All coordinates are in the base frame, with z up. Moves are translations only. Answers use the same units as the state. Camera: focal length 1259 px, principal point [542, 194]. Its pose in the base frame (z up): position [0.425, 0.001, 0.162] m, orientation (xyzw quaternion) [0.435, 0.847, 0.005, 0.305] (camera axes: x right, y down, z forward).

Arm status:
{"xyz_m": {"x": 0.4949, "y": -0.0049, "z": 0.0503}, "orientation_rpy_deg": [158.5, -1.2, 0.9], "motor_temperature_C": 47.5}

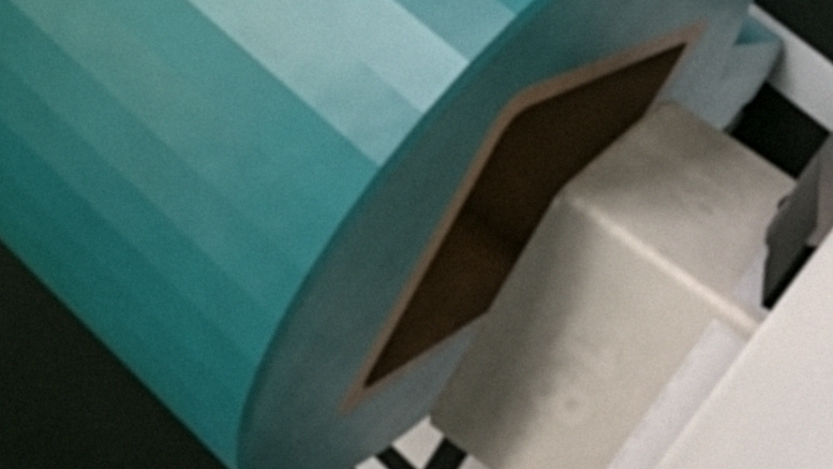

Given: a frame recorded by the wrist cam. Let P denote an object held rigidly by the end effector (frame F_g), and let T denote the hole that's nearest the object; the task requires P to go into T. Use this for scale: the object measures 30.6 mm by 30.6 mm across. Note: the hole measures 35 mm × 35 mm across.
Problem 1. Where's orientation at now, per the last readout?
[158.5, -1.2, 0.9]
